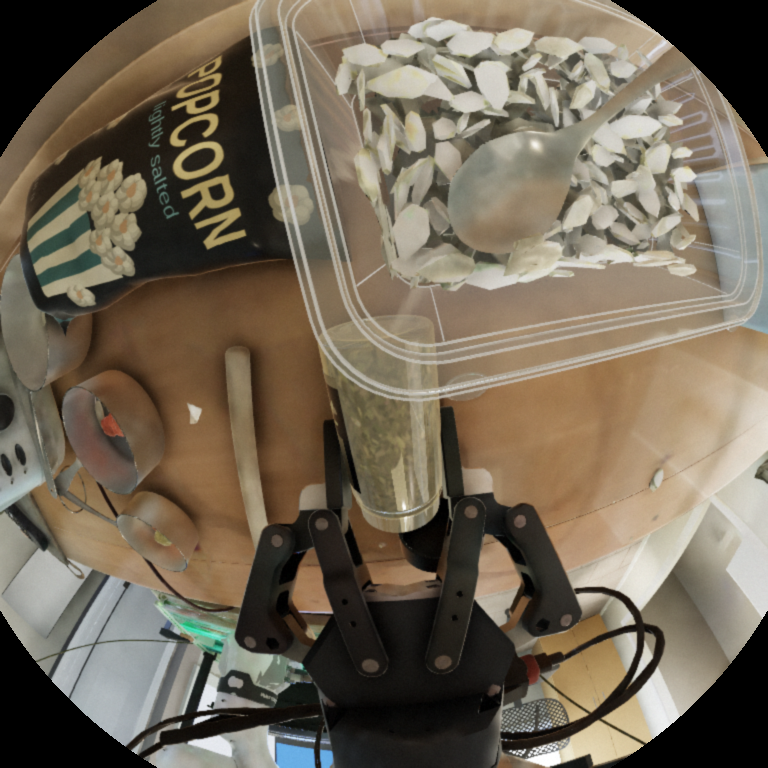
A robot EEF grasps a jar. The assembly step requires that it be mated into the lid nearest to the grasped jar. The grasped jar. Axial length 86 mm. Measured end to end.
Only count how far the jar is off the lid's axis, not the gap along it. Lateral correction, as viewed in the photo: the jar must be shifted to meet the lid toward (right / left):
Right

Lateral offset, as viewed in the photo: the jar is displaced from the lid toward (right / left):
Left

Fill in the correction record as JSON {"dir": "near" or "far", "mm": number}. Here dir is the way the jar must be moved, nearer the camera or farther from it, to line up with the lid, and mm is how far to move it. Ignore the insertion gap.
{"dir": "near", "mm": 3}

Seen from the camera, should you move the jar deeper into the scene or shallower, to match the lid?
Shallower

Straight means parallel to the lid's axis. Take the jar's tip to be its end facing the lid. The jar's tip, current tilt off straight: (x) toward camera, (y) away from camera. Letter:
y
